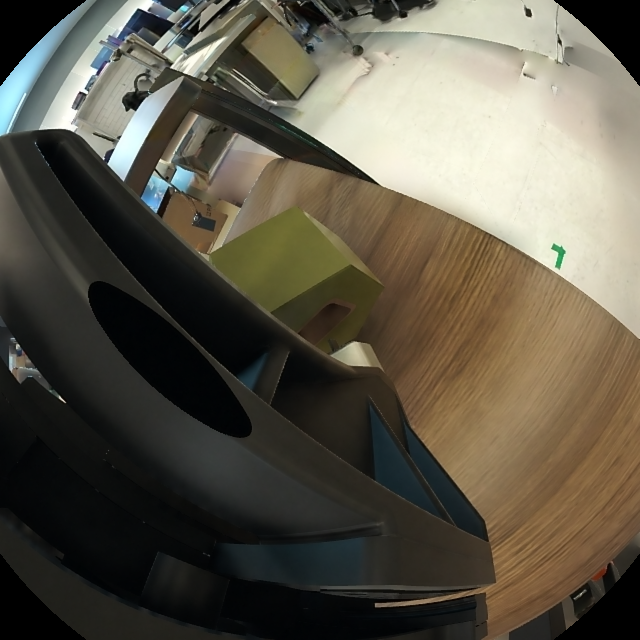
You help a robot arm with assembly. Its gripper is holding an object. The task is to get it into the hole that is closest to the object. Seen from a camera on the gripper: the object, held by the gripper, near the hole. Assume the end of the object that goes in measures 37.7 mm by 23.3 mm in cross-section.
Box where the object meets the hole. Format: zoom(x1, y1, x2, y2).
zoom(260, 210, 420, 370)
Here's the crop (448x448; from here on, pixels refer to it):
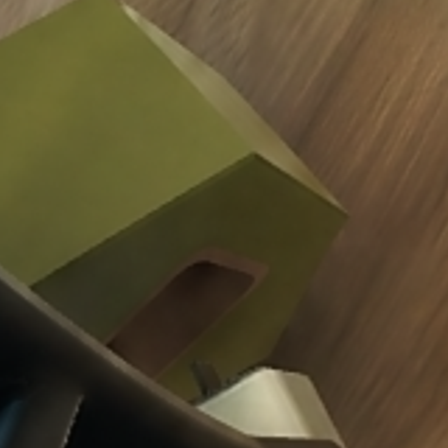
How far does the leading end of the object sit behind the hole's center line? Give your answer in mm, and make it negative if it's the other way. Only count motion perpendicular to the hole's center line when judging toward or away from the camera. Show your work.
Leading end at [171, 383], hole at [149, 346]
Gap along the axis ≈ 7.7 mm
Pushed straight in, it lands at [147, 347]
Its miss has a component of 0.4 px toward the viewer
Scale that way ≈ 2.11 px/mm
Offset = 0.4 / 2.11 = 0.2 mm
Answer: -0.2
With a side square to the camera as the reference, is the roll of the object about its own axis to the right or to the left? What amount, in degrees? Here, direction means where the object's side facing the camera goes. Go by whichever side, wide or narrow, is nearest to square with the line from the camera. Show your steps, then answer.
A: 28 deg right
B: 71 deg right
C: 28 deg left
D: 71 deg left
Across its leading end, its midline runs from [141, 404] to [203, 361]
Square to the camera, that would run from [133, 401] to [209, 365]
So it's rolled about 28° to the left
Answer: C
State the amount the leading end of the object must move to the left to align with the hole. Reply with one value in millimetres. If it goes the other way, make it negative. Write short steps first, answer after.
Leading end at [171, 383], hole at [149, 346]
Gap along the axis ≈ 7.7 mm
Pushed straight in, it lands at [147, 347]
Its miss has a component of 2.2 px to the left
Scale that way ≈ 5.88 px/mm
Offset = 2.2 / 5.88 = 0.4 mm
Answer: -0.4
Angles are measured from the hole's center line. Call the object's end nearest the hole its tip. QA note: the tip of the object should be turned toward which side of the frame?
Left
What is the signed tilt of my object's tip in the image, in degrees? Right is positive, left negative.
9°
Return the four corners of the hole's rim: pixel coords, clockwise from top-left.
[30, 418], [194, 257], [261, 277], [114, 414]
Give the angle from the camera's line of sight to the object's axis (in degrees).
71 deg
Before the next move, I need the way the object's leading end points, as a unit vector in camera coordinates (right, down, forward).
[-0.40, -0.82, 0.41]
